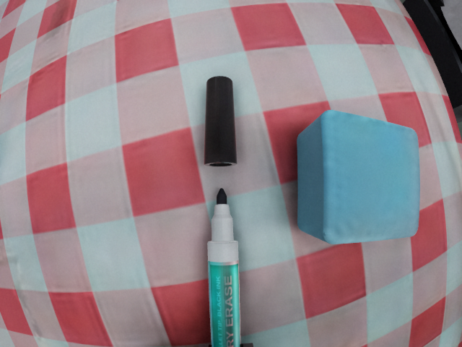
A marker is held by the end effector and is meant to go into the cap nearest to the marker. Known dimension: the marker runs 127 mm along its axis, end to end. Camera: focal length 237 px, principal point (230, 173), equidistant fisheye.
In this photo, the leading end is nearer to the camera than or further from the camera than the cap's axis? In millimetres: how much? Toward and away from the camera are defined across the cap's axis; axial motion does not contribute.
Hard to tell from this view: probably between 2.0 mm further and 18.0 mm further. I'd look again from closer, or from another side.
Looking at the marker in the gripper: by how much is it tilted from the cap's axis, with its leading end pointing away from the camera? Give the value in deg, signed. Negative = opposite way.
7
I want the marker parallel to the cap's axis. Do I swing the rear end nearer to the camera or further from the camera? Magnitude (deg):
7 degrees further
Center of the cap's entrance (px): (220, 164)
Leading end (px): (221, 188)
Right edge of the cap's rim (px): (232, 164)
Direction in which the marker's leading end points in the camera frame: [-0.03, -0.98, 0.22]
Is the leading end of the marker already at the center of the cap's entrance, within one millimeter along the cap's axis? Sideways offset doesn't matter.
No
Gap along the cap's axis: 11.3 mm
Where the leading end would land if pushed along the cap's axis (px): (221, 165)
